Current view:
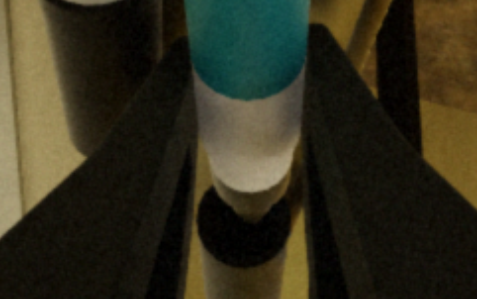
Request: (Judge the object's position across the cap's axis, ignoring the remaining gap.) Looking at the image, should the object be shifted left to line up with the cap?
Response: Yes

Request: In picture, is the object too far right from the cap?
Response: Yes

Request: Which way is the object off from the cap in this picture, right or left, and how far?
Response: Right, 1.5 mm

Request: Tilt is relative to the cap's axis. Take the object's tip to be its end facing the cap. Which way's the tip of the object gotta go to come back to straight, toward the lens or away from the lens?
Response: Toward
